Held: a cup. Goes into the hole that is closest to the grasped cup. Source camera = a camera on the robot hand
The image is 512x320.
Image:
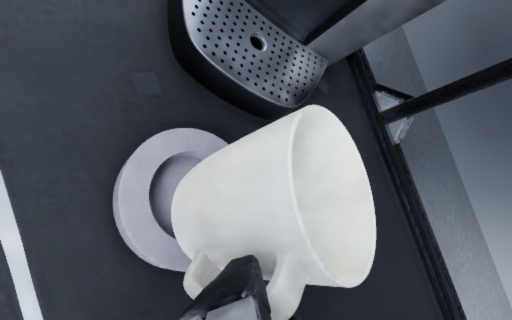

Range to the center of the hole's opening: 22.8 cm
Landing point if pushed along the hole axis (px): (187, 220)

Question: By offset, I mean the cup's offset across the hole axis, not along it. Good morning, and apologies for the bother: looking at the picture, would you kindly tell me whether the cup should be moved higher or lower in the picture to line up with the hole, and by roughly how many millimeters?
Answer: Higher, by 16 mm

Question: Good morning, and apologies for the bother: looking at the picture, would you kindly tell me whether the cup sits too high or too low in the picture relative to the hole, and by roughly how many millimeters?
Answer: Too low, by 16 mm
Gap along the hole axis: 39 mm

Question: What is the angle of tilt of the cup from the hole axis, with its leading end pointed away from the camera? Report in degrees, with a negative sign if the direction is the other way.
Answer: -15

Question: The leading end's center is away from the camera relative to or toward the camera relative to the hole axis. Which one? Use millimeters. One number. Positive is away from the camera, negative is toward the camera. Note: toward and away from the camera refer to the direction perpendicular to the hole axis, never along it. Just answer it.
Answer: -12

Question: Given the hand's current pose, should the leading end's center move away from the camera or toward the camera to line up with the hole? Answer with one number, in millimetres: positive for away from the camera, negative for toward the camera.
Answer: 12
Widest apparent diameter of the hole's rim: 93 px
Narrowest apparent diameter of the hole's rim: 86 px
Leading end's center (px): (211, 215)
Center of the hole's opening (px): (196, 195)
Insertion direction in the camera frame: [-0.56, 0.24, 0.79]
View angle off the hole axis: 25°
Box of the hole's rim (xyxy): [149, 151, 236, 243]
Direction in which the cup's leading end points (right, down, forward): [-0.76, 0.25, 0.61]
